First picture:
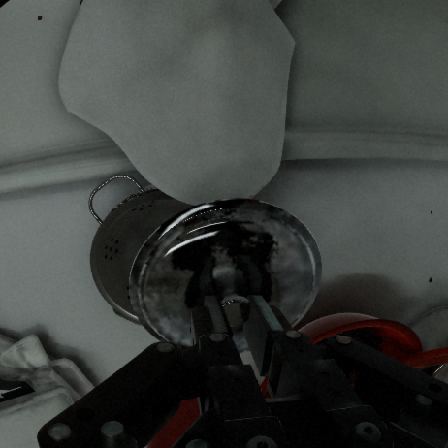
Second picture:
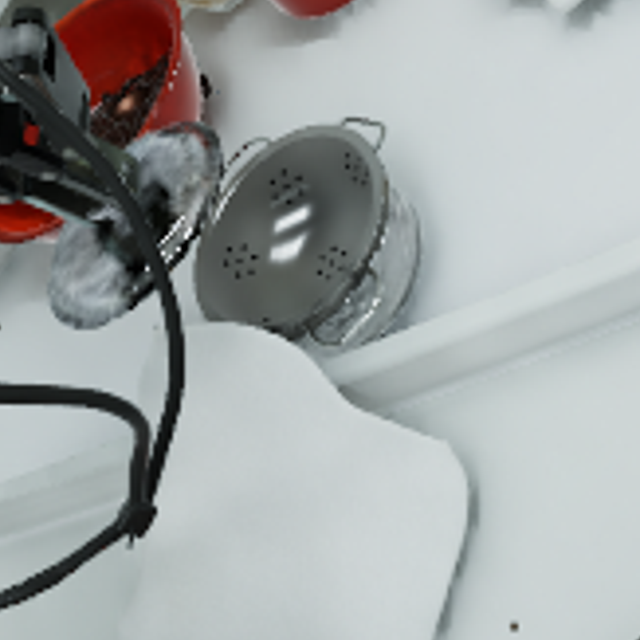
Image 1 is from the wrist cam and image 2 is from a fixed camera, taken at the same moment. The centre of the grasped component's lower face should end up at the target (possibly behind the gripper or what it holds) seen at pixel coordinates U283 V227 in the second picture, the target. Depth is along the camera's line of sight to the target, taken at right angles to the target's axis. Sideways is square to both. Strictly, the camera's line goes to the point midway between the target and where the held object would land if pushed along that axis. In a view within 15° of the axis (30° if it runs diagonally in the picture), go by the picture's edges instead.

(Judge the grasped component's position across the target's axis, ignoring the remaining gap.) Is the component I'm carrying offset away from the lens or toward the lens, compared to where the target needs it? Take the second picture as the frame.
It's offset away from the lens.
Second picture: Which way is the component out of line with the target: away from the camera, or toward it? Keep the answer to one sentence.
It is out of line away from the camera.
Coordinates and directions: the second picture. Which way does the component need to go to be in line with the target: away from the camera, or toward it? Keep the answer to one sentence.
It needs to go toward the camera.
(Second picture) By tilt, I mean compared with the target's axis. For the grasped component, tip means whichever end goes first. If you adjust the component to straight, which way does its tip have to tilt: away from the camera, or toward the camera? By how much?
Away from the camera, 5.8 degrees
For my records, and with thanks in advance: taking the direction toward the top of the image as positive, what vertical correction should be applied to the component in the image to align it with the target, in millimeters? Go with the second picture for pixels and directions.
+32.9 mm
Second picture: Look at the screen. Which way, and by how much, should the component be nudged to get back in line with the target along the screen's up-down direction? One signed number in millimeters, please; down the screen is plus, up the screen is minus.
-32.9 mm
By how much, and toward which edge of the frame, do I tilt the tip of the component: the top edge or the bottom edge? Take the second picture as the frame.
3.2° toward the top edge
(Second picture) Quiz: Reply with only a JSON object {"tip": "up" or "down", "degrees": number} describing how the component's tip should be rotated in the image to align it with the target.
{"tip": "up", "degrees": 3.2}
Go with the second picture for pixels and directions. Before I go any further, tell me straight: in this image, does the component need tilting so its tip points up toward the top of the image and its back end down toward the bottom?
Yes
